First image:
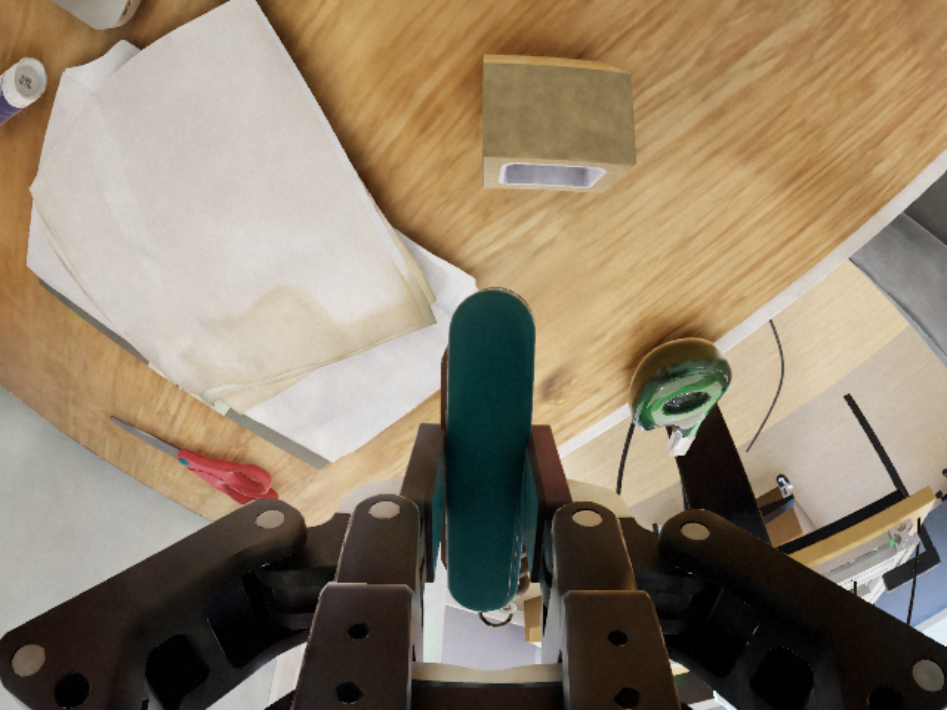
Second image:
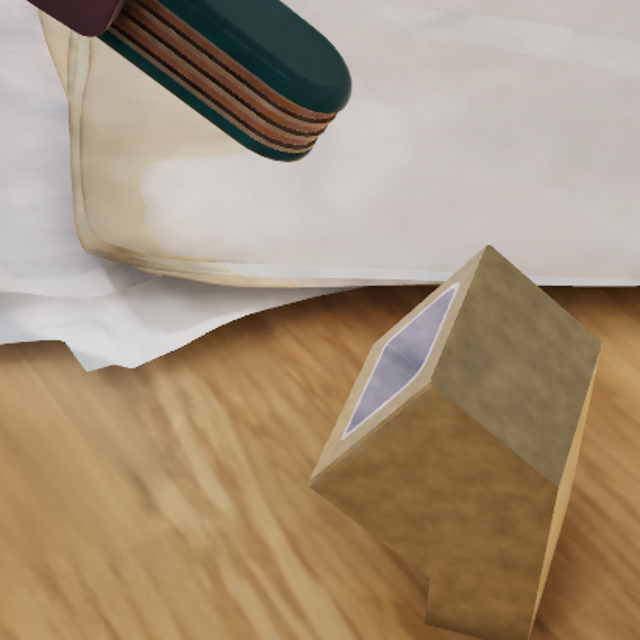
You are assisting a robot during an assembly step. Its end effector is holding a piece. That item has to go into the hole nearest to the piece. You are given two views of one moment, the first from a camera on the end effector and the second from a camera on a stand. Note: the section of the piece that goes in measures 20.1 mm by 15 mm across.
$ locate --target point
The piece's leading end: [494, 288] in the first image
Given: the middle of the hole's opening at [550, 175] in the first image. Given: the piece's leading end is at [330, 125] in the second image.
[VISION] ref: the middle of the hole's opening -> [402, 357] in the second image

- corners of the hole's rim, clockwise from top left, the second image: [386, 343], [458, 281], [419, 373], [343, 436]
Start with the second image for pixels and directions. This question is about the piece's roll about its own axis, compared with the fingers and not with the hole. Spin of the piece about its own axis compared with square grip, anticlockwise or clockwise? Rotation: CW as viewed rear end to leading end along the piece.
anticlockwise
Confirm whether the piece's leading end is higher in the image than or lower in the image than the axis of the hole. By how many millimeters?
21 mm higher
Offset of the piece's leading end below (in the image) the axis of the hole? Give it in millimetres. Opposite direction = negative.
-21
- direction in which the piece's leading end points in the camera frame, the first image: [0.01, -0.98, -0.19]
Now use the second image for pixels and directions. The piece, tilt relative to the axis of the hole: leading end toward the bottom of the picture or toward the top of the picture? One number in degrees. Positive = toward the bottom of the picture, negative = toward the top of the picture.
-3
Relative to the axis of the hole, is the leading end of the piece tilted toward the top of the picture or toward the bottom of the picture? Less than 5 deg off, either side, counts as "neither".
neither
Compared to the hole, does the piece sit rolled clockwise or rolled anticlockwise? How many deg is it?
5 deg anticlockwise
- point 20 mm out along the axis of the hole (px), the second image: [306, 279]
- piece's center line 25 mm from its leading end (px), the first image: [492, 390]
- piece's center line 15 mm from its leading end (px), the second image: [251, 64]
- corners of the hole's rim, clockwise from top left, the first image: [506, 163], [604, 169], [587, 187], [502, 183]
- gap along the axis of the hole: 32 mm
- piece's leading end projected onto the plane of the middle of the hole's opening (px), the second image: [481, 255]
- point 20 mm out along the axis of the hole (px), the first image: [550, 247]
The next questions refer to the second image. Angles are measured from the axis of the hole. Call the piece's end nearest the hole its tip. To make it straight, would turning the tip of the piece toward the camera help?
No
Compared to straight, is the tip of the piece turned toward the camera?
Yes
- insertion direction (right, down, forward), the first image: [0.02, -0.99, -0.12]
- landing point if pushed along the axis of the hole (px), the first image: [496, 157]
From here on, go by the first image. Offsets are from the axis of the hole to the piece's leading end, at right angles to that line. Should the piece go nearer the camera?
No
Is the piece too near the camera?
Yes
